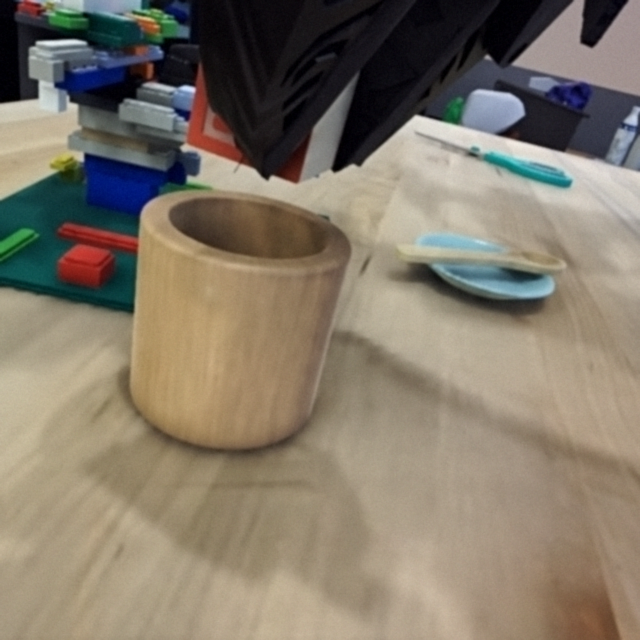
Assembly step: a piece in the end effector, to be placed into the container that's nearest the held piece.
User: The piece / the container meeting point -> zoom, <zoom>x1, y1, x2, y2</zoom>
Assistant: <zoom>70, 20, 410, 360</zoom>
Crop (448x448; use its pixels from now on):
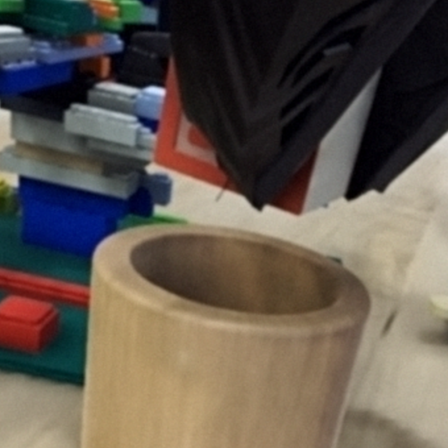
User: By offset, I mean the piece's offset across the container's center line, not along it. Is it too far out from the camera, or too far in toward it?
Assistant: Too far in toward the camera, 4 mm.
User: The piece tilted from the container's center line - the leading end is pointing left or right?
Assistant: Left
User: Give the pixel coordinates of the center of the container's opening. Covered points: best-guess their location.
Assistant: (238, 268)
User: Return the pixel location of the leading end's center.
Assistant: (256, 181)
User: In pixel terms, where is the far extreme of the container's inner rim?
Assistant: (243, 237)
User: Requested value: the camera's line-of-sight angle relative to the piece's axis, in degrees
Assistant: 78.4°
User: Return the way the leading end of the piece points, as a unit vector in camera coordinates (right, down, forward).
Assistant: [-0.28, 0.86, 0.43]
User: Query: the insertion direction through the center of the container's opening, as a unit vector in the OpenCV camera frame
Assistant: [-0.21, 0.86, 0.47]
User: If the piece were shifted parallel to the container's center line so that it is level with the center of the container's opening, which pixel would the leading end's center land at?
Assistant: (241, 275)
